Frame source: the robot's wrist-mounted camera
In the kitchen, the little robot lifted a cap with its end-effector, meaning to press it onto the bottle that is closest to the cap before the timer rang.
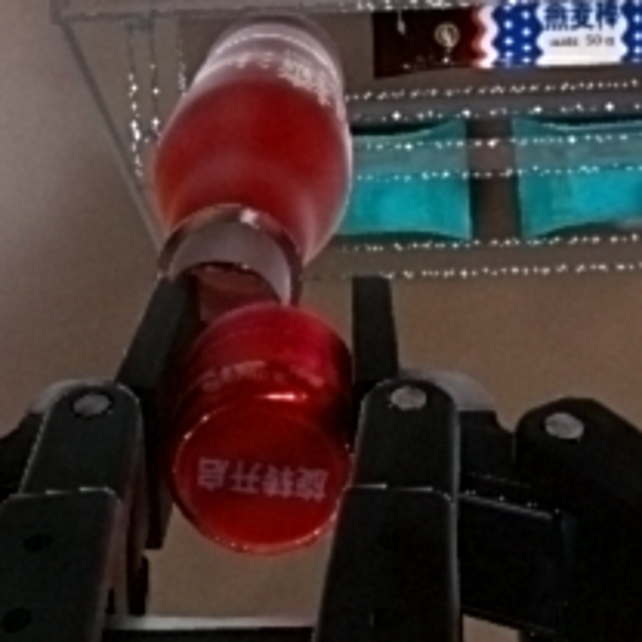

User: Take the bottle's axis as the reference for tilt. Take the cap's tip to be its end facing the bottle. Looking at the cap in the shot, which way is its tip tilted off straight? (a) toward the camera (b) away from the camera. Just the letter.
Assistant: a

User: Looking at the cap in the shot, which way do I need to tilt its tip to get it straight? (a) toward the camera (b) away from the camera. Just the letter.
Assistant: b

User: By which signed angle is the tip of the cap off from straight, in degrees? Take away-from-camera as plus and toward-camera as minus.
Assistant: -6°

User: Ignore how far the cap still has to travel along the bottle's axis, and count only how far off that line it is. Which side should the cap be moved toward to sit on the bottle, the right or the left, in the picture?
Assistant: left
